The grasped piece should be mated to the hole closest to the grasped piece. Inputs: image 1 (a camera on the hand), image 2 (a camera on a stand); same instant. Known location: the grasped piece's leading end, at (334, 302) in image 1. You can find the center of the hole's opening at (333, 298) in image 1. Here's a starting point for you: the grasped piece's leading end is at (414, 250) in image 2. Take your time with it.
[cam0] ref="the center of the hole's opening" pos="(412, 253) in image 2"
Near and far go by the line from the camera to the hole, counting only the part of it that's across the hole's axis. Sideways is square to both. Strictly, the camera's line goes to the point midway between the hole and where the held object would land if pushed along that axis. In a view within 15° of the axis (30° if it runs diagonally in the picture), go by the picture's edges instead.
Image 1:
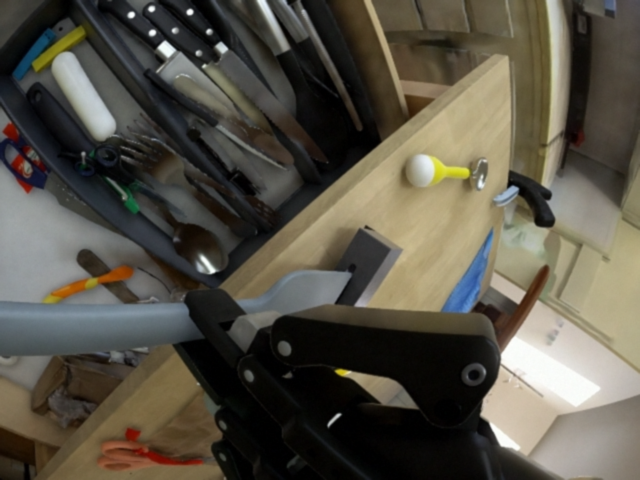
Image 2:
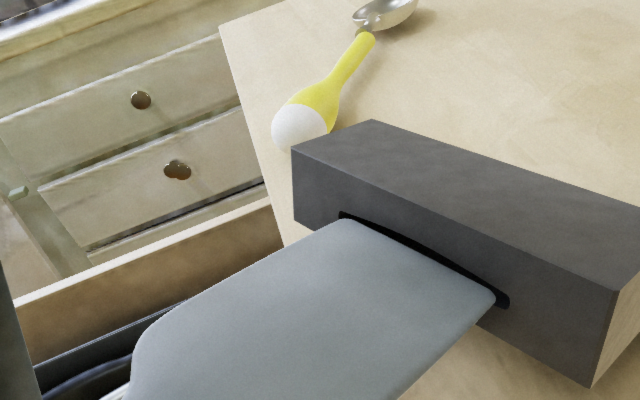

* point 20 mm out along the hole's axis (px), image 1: (320, 302)
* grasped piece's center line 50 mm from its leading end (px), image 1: (290, 310)
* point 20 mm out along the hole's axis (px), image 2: (363, 283)
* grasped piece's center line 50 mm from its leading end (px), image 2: (272, 352)
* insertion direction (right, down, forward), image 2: [0.74, -0.32, 0.58]
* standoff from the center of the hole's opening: 2 mm
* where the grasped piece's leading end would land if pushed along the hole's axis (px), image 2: (418, 248)
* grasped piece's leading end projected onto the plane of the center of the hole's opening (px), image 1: (335, 302)
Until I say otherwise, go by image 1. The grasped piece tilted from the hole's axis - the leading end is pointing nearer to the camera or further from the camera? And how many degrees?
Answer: nearer, 4°
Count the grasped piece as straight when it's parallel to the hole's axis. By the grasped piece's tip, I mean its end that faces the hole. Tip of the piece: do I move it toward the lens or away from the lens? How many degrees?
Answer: Away from the lens, 4°
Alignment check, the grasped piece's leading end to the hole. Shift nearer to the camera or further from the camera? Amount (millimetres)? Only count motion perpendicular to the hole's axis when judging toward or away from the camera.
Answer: 0 mm
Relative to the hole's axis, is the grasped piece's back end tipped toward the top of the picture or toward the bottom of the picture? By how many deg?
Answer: up, 4°
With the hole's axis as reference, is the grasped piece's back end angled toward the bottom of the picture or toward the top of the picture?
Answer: up
